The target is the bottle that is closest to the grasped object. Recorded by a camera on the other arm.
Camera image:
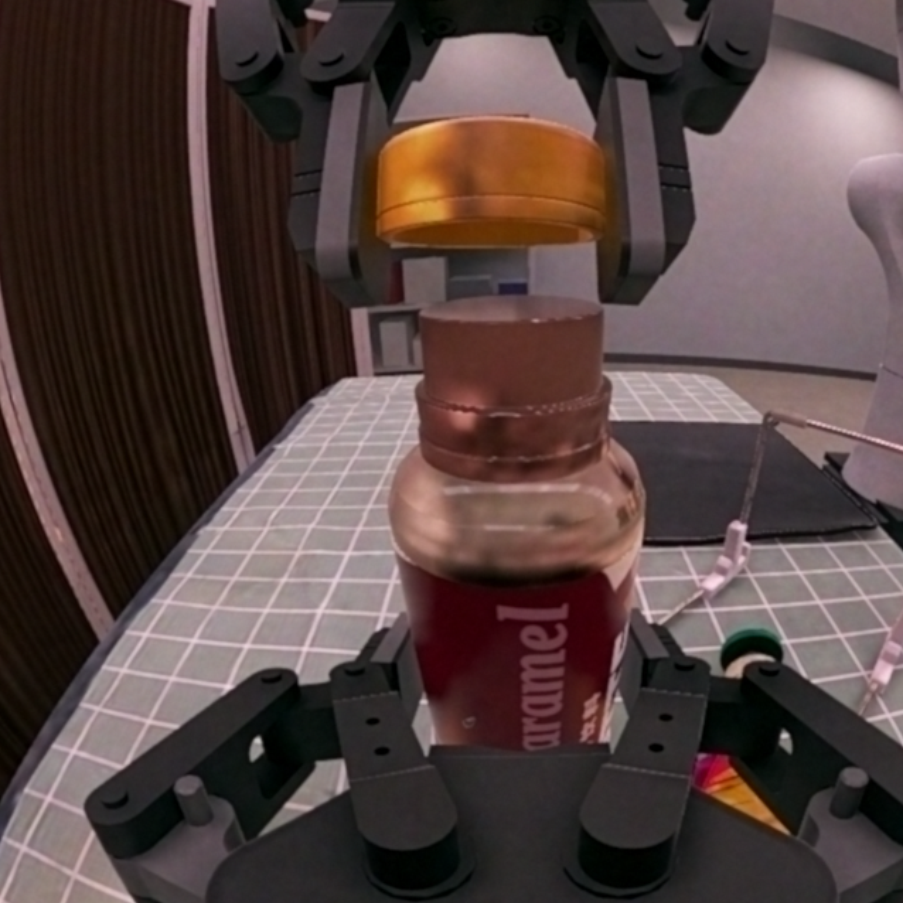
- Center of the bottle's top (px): [511, 304]
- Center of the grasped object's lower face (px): [491, 236]
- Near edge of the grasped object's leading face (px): [488, 218]
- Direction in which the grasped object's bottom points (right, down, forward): [0.00, 0.92, 0.39]
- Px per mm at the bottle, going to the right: 5.4
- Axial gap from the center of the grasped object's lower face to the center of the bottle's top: 13 mm
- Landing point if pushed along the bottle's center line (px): [493, 307]
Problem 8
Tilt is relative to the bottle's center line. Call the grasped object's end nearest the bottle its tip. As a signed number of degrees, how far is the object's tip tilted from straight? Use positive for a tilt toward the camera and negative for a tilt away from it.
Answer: +8°
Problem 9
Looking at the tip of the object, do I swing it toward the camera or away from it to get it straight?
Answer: Away
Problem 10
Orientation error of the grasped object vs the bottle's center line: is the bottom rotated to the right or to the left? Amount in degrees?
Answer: Left, 1°
